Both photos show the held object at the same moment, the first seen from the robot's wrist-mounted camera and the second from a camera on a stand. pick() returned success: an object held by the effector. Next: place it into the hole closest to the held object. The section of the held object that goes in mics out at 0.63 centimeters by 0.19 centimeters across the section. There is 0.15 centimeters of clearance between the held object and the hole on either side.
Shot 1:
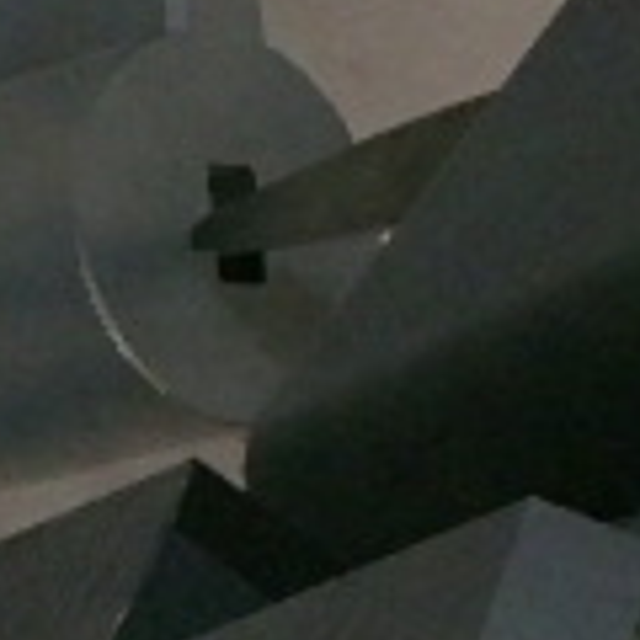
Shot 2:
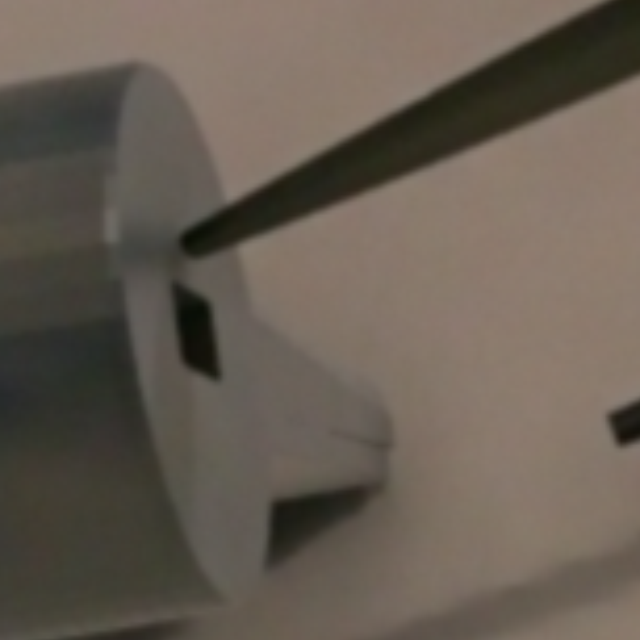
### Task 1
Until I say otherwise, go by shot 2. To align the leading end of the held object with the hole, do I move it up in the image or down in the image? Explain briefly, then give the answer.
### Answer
Leading end at [184, 248], hole at [196, 332]
Gap along the axis ≈ 0.3 mm
Pushed straight in, it lands at [179, 249]
Its miss has a component of 84.2 px up in the image
Scale that way ≈ 18.21 px/mm
Offset = 84.2 / 18.21 = 4.6 mm
So: down
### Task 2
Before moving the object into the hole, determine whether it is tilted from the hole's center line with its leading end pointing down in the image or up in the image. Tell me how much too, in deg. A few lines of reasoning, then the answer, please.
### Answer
Leading end at [184, 248]
20 mm back along its center line: [509, 92]
If it were straight, that would be at [539, 185]
The difference has a component of 96.0 px up in the image
At about 18.36 px/mm, that's 96.0 / 18.36 = 5.2 mm
Its back end leans asin(5.2 / 20) = 15° that way, so its leading end points down in the image
So: down, 15°
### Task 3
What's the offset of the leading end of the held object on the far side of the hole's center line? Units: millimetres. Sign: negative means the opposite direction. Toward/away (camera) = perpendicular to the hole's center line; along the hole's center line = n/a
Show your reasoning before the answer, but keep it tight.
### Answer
Shot 2: leading end at [184, 248], hole at [196, 332]
Shot 1: leading end at [196, 238], hole at [236, 224]
Let g be the gap along the axis, d the offset away from shot 2's camera, and s the offset downward in shot 2
s ≈ -4.6 mm
In shot 2 it looks 0.2 mm out along the axis: 0.97 g + 0.22 d = 0.2
In shot 1 it looks 0.2 mm across the axis (down is positive): -1.0 d + 0.08 s = 0.2
Solving: g = 0.3 mm, d = -0.6 mm
So: -0.6
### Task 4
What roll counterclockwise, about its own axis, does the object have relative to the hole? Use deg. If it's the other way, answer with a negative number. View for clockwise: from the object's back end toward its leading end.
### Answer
-13
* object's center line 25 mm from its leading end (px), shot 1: [369, 187]
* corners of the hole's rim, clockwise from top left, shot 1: [205, 161], [254, 165], [267, 286], [218, 284]
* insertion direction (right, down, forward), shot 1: [-0.80, 0.21, 0.56]
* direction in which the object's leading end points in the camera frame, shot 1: [-0.64, 0.16, 0.75]
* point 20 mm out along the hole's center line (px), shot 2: [550, 269]
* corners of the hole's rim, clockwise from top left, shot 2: [169, 277], [211, 299], [222, 385], [181, 365]
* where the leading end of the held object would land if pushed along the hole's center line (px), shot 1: [193, 239]
